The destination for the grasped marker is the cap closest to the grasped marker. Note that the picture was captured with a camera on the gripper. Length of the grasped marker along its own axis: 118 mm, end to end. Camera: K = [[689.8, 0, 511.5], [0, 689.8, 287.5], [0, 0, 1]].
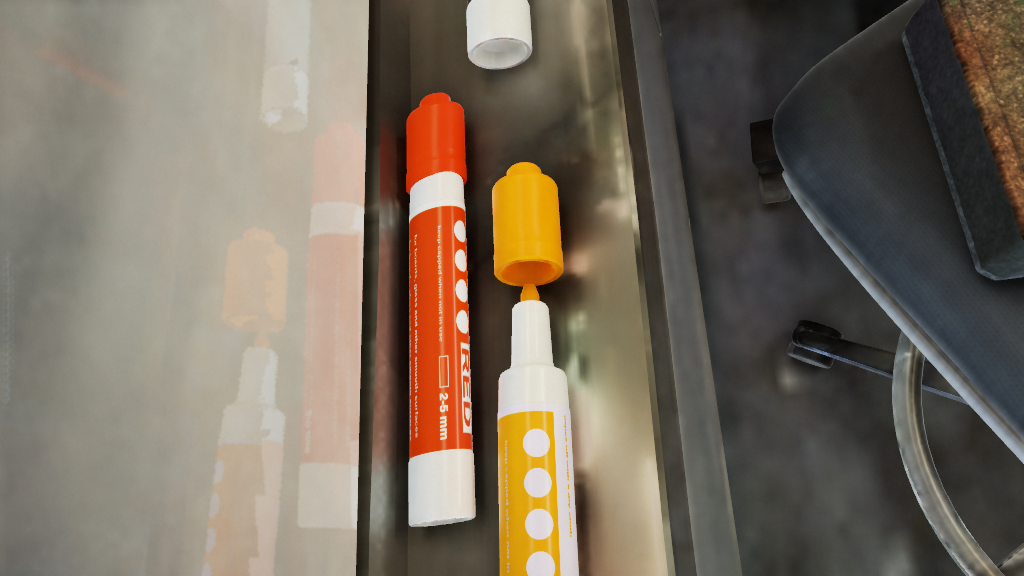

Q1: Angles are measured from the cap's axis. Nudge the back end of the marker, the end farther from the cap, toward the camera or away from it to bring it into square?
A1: Away from it
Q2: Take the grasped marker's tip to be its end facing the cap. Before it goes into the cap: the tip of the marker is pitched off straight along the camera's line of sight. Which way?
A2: Away from the lens
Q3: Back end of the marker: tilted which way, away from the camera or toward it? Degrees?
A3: Toward the camera, 3.2°
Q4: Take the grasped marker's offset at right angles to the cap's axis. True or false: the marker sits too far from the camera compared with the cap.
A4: True
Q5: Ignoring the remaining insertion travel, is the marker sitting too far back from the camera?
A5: Yes.
